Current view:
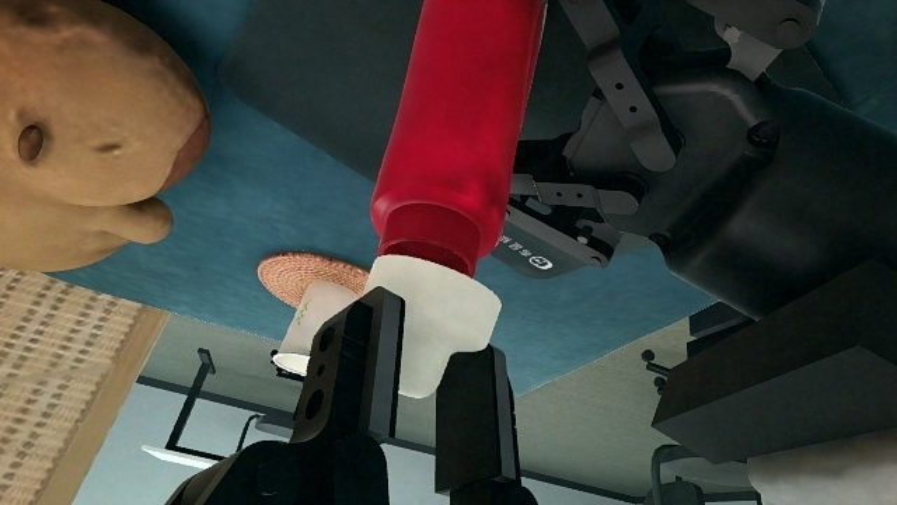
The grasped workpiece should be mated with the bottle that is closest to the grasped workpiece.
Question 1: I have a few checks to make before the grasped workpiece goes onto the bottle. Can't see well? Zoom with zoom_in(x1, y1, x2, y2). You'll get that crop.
zoom_in(310, 190, 530, 410)
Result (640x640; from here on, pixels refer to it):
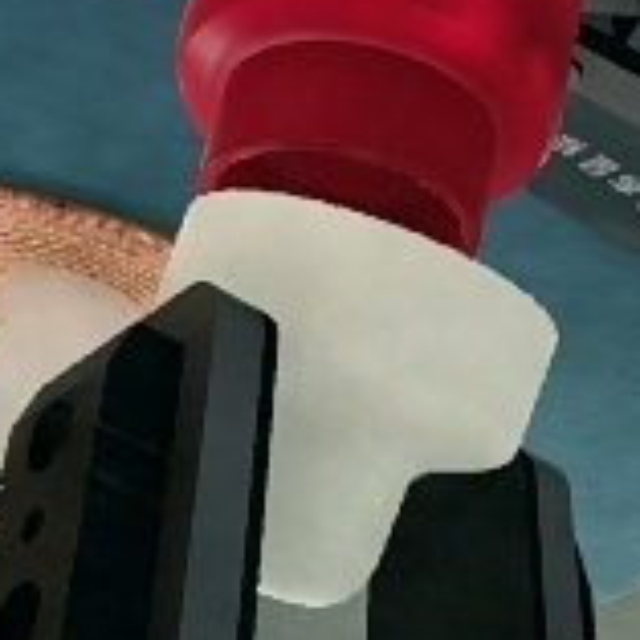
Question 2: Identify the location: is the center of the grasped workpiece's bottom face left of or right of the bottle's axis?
right
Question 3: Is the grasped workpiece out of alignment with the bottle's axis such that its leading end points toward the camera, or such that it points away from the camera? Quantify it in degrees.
11° toward
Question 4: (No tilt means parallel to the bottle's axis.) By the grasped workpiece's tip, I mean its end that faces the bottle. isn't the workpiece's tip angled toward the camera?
yes
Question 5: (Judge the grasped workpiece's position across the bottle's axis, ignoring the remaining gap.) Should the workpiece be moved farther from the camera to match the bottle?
Yes
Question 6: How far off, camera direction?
1.8 mm too close to the camera.
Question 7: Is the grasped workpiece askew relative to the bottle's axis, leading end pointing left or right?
right
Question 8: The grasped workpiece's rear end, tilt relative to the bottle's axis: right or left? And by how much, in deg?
8° left
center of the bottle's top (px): (337, 221)
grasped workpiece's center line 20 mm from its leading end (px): (302, 466)
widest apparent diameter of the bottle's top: 294 px
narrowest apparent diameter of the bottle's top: 138 px
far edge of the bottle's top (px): (325, 284)
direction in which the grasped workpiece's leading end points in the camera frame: [0.33, -0.89, 0.32]
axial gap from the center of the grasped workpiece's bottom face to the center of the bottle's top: 6.2 mm
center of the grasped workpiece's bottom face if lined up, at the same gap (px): (325, 274)
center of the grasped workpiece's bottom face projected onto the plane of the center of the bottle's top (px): (383, 222)
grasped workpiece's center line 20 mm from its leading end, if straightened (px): (332, 465)
